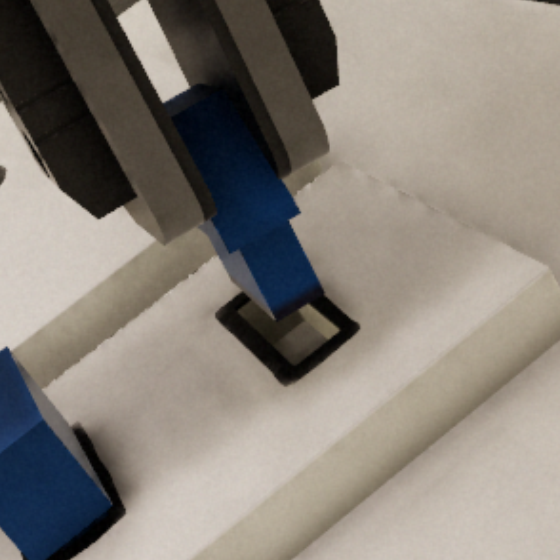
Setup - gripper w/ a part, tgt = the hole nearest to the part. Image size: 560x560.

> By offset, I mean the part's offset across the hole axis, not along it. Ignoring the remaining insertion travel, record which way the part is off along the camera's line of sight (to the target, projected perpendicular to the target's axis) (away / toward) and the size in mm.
Toward, 7.2 mm
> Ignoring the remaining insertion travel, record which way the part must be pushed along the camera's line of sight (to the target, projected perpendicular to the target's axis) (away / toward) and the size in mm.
Away, 7.2 mm
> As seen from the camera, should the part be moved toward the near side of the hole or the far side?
far
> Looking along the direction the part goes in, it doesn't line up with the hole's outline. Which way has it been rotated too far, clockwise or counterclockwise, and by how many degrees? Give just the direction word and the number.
clockwise 2
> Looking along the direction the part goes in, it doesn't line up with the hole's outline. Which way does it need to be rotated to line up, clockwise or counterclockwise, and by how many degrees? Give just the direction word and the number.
counterclockwise 2
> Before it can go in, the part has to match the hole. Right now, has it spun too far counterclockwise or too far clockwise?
clockwise
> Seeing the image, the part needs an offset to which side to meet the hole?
The left
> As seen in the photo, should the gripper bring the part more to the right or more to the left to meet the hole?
It should bring it more to the left.
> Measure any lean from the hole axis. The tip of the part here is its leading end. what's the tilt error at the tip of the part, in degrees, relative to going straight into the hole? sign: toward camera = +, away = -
+9°
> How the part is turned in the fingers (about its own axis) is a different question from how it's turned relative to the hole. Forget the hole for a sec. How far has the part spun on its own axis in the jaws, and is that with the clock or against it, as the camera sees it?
2 degrees with the clock
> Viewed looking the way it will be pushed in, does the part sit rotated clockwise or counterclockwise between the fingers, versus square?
clockwise
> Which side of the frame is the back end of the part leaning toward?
Right
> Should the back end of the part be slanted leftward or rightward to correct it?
It should be slanted leftward.
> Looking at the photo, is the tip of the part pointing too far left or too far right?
It's pointing too far left.
